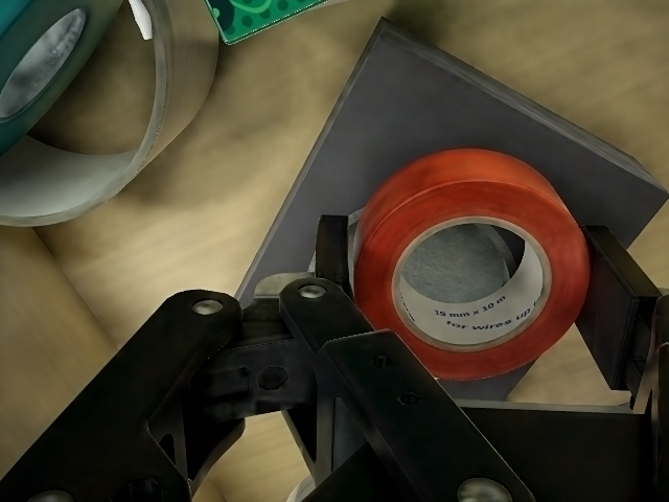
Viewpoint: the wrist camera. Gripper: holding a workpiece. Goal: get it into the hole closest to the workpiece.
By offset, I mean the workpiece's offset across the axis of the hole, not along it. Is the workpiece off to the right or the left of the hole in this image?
The right
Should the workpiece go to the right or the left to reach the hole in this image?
The left
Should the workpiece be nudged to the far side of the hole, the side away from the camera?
Yes
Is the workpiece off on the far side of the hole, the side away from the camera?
No
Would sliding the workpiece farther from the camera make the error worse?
No
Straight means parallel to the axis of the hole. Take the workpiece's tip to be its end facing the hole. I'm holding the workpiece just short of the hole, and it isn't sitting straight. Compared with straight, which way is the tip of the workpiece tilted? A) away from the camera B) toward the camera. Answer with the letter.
B
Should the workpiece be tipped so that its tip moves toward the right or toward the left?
Its tip should move toward the right.
